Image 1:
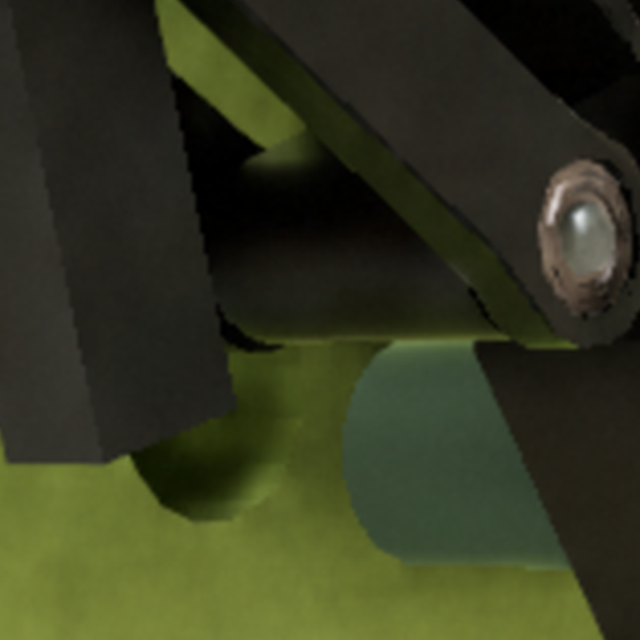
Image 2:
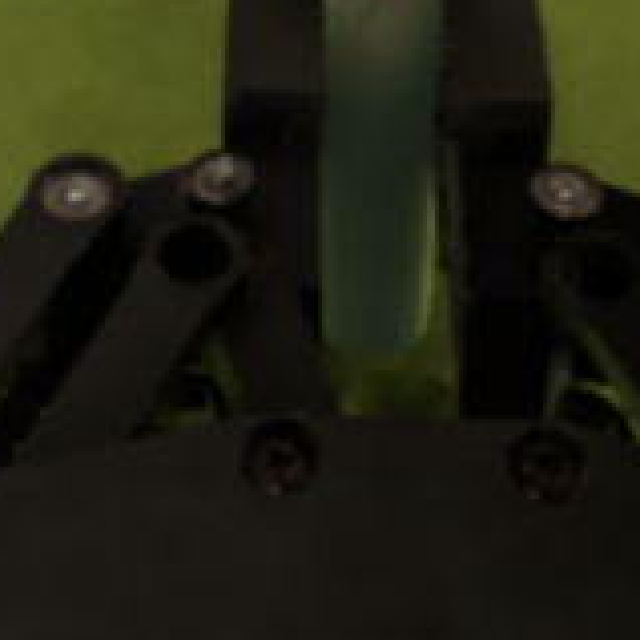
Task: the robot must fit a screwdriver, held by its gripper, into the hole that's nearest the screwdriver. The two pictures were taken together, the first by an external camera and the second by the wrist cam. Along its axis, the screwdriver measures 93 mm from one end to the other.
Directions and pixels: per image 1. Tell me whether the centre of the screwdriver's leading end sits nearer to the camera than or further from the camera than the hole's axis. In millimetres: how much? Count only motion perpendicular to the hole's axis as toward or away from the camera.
further, 5.3 mm
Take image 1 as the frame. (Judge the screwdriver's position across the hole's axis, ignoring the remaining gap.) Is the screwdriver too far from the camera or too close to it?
Too far from the camera, by 5.3 mm.
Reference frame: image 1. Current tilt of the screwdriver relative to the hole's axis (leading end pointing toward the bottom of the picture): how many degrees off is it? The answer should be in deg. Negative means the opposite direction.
0
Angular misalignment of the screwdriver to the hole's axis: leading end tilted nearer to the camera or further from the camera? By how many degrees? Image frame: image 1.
0°
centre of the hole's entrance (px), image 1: [212, 391]
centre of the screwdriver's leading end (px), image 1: [401, 450]
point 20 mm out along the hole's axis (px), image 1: [561, 384]
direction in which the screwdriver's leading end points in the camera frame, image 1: [-0.76, 0.07, 0.64]
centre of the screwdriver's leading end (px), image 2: [370, 319]
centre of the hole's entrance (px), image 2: [403, 425]
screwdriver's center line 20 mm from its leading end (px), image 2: [377, 144]
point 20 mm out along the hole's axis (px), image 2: [411, 250]
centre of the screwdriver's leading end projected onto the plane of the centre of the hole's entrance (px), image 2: [369, 373]
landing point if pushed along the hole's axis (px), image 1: [295, 451]
